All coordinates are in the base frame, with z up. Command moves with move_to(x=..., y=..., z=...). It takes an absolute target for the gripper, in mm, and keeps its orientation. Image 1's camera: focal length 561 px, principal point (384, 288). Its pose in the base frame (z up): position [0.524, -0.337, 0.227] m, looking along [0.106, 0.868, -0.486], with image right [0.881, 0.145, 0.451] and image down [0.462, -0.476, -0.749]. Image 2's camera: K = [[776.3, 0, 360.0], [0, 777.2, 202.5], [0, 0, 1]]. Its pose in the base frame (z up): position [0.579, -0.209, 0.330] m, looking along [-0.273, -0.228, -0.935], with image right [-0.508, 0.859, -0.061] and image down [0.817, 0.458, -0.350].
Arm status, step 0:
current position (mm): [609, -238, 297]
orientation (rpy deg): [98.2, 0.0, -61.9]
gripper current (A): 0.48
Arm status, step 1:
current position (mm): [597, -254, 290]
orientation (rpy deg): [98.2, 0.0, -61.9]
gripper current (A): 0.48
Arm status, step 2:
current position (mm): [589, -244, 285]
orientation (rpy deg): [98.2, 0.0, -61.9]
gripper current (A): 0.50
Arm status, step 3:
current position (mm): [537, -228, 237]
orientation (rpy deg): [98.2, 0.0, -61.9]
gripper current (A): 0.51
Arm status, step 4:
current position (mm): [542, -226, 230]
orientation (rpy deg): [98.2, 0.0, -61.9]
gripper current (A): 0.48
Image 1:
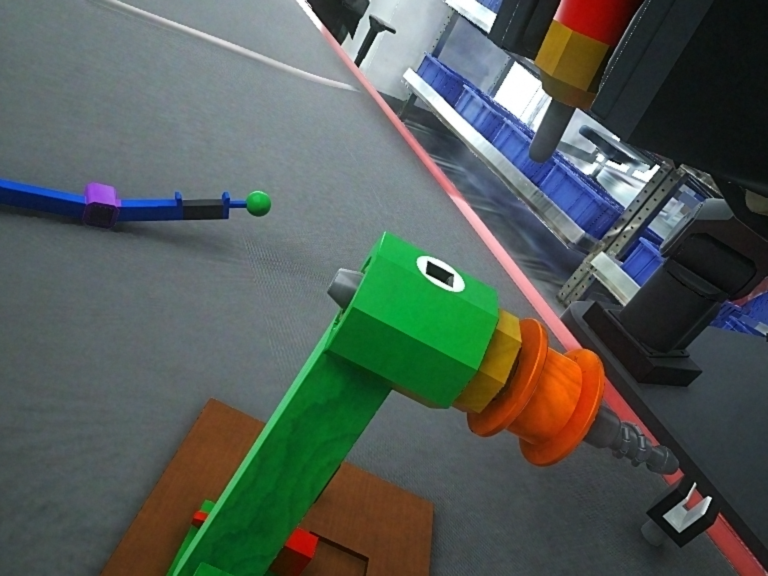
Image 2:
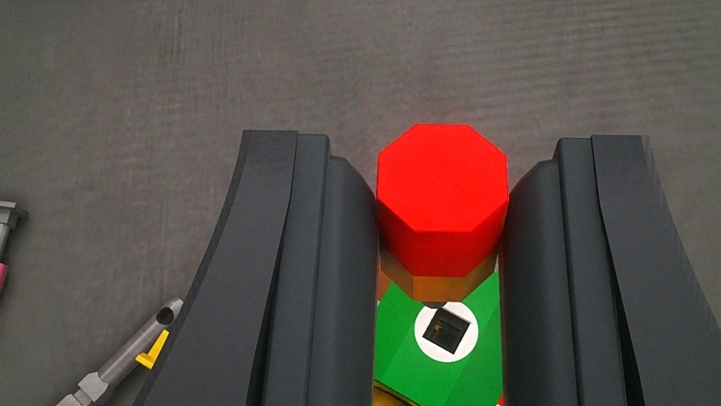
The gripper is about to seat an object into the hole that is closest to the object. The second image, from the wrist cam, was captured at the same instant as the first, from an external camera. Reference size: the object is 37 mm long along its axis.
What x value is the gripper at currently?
542 mm
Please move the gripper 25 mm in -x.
move_to(x=517, y=-226, z=230)
